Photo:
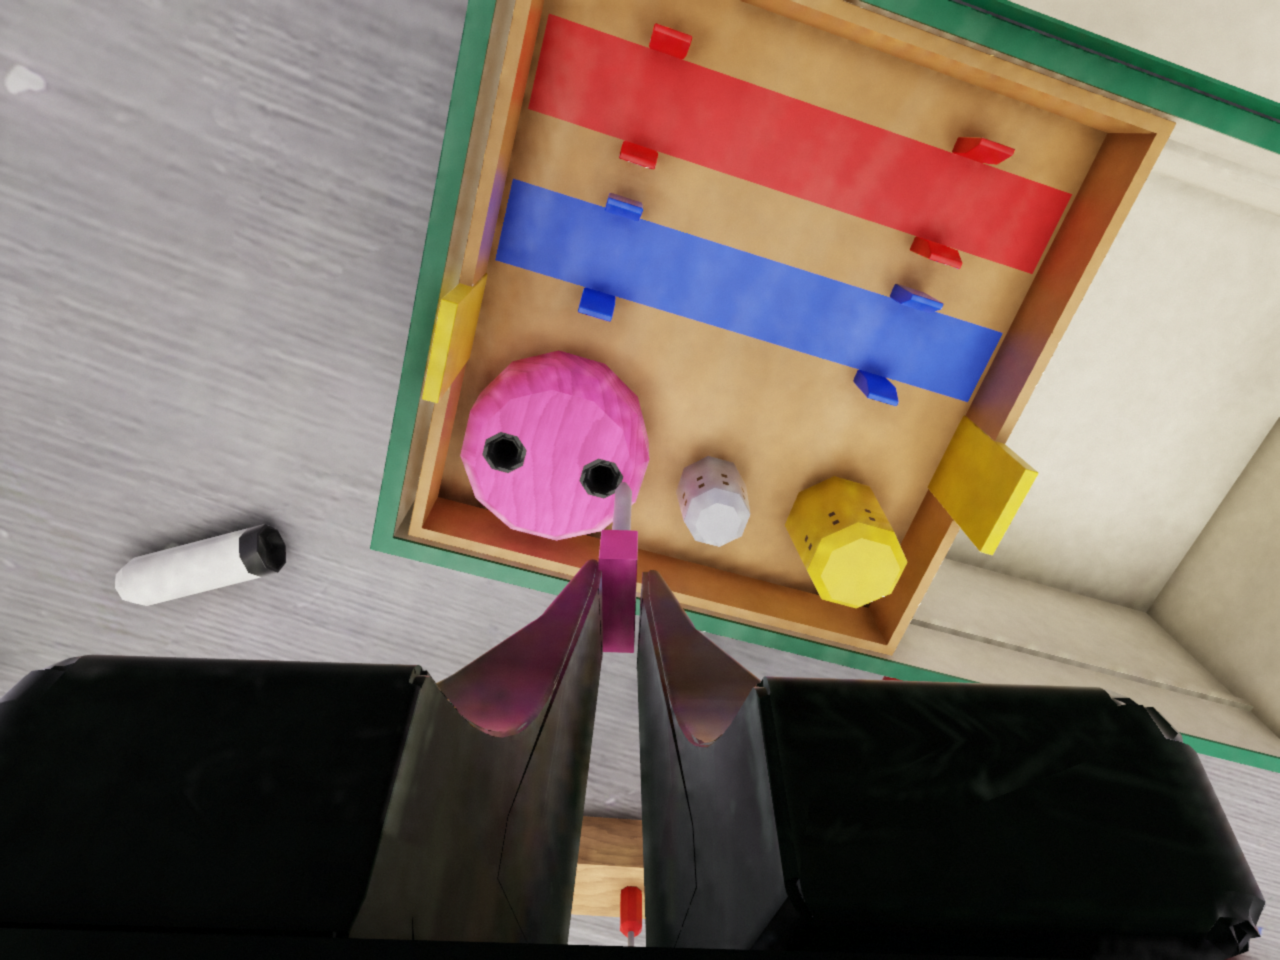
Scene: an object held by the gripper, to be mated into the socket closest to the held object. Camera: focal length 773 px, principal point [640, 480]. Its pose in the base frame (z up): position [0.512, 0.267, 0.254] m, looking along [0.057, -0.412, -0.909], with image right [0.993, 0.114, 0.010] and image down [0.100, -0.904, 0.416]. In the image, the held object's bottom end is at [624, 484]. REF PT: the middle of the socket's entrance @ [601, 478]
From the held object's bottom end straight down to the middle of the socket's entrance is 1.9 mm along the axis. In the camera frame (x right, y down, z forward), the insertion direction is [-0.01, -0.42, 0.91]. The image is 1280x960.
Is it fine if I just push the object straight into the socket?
Not yet. Swing the object's tail end 4 degrees toward the viewer, pivoting on its leading end. Move the object 5.5 mm to the left. Then guide it straight in.

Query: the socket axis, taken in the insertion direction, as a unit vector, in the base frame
[0.00, 0.00, -1.00]

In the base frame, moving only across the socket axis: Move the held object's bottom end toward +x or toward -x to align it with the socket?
-x

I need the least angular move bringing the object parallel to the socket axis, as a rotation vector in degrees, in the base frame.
[-4, 1, 0]

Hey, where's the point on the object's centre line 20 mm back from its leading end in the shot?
[621, 528]

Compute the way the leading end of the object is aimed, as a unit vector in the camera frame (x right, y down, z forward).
[0.01, -0.47, 0.88]

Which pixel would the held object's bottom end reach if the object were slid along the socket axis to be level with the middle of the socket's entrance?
[624, 481]
